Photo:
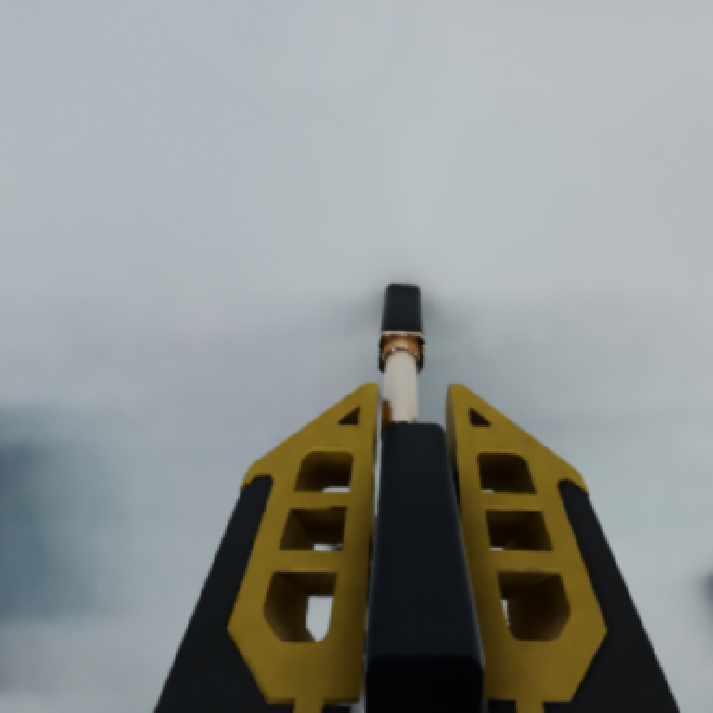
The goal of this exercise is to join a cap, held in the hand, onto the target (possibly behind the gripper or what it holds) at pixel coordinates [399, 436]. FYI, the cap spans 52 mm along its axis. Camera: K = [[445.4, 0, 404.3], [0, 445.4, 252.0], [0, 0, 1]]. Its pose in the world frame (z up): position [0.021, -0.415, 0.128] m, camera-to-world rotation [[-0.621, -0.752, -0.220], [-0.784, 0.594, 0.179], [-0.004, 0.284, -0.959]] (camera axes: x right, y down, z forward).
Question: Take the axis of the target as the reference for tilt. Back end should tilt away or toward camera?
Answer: away
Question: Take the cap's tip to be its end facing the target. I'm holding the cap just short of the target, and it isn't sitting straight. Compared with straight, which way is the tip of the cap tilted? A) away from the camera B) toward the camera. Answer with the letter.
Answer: A
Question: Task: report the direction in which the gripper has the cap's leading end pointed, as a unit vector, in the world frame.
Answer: [-0.10, 0.09, -0.99]
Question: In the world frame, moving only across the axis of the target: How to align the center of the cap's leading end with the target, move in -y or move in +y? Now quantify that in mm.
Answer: 1 mm +y
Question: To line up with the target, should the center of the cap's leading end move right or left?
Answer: left
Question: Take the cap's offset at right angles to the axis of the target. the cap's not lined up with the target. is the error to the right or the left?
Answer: to the right
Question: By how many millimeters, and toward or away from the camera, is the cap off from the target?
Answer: 3 mm away from the camera.
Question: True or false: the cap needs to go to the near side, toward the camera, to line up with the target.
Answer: True
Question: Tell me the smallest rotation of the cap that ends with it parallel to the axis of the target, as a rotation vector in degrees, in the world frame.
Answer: [-5, -6, 0]
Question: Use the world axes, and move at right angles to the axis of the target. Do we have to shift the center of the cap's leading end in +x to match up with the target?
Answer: yes
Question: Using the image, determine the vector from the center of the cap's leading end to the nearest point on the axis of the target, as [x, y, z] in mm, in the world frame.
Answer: [4.5, 0.6, 0.0]
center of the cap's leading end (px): (413, 451)
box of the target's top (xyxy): [379, 420, 418, 453]
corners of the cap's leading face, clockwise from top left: (382, 421), (445, 423), (443, 480), (381, 479)
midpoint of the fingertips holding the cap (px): (412, 388)
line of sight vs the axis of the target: 39.0°
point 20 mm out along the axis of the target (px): (397, 507)
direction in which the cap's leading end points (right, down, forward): [-0.01, -0.15, 0.99]
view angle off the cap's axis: 32.8°
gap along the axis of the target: 1 mm
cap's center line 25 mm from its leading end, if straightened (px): (415, 549)
